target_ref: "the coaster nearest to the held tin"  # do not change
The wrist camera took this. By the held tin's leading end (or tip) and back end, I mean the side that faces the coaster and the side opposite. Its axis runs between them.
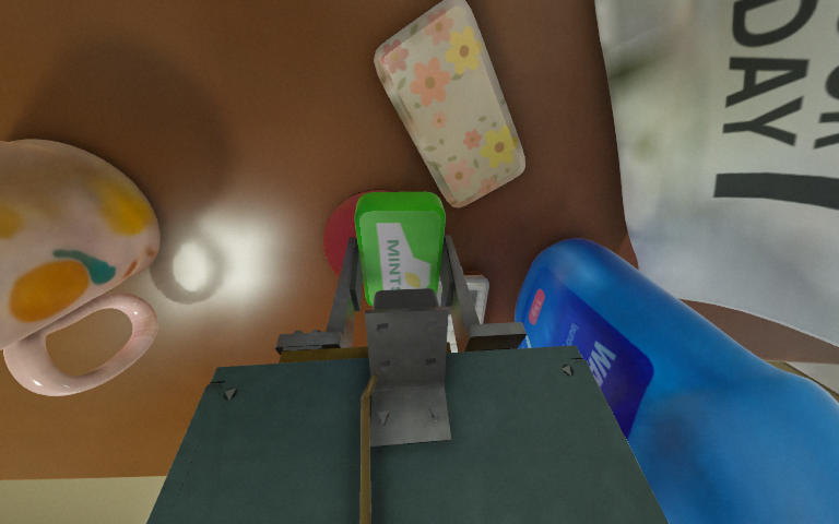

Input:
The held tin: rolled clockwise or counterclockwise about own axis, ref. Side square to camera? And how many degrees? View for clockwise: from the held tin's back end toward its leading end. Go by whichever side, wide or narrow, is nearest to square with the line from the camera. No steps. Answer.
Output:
2° clockwise

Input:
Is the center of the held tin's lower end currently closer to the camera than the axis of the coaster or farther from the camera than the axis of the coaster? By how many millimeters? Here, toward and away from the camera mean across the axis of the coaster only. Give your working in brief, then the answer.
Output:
Leading end at x=400, y=246, coaster at x=382, y=247
Gap along the axis ≈ 27.2 mm
Pushed straight on, it lands at x=399, y=233
Its miss has a component of 14.2 px closer to the camera
Scale that way ≈ 1.16 px/mm
Offset = 14.2 / 1.16 = 12.2 mm
Answer: 12.2 mm closer

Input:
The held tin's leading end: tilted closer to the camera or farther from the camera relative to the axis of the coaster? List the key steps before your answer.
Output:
If it were straight, the held tin would be seen about 24° from end-on
It's seen about 36° from end-on
Its back end leans 36 - 24 = 12° farther from the camera, so its leading end points closer to the camera
Answer: closer

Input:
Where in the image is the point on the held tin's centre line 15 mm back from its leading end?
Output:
x=401, y=260

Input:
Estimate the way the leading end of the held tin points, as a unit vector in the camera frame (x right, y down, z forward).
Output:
[-0.09, -0.64, 0.77]

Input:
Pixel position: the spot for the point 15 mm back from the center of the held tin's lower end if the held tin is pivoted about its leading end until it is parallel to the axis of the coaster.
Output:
x=401, y=256

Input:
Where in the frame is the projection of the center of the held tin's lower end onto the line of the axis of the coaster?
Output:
x=381, y=262

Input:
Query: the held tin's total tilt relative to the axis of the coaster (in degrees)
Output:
13
